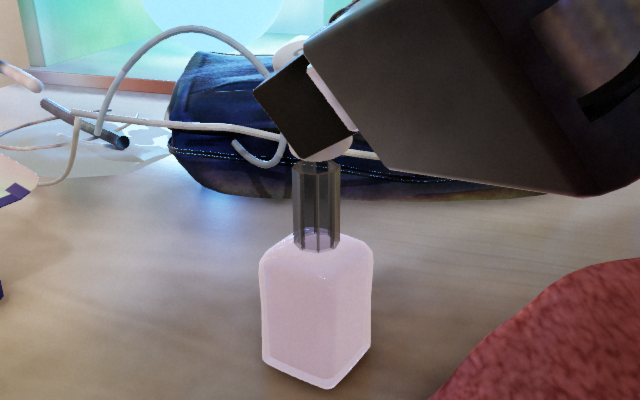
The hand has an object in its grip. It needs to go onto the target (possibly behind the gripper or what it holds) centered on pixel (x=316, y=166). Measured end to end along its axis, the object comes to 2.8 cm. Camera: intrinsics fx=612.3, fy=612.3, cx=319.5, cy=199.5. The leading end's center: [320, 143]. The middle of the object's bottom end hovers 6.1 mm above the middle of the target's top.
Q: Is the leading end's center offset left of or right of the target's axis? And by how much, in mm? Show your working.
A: Leading end at [320, 143], target at [316, 166]
Gap along the axis ≈ 6.1 mm
Pushed straight on, it lands at [320, 163]
Its miss has a component of 4.8 px right
Scale that way ≈ 3.56 px/mm
Offset = 4.8 / 3.56 = 1.3 mm
Final answer: right, 1.3 mm
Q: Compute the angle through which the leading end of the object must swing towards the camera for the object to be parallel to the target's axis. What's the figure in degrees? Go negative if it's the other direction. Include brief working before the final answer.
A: Leading end at [320, 143]
10 mm back along its center line: [315, 112]
If it were straight, that would be at [320, 108]
The difference has a component of 2.6 px towards the camera
At about 1.02 px/mm, that's 2.6 / 1.02 = 2.5 mm
Its upper end leans asin(2.5 / 10) = 14° that way, so its leading end points away from the camera
Final answer: +14
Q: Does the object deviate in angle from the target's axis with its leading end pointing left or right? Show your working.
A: Leading end at [320, 143]
10 mm back along its center line: [315, 112]
If it were straight, that would be at [320, 108]
The difference has a component of 5.2 px left
At about 3.7 px/mm, that's 5.2 / 3.7 = 1.4 mm
Its upper end leans asin(1.4 / 10) = 8° that way, so its leading end points right
Final answer: right
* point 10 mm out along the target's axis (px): [316, 132]
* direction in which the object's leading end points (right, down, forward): [0.14, 0.77, 0.63]
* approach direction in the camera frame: [0.00, 0.91, 0.41]
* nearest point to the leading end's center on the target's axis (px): [316, 145]
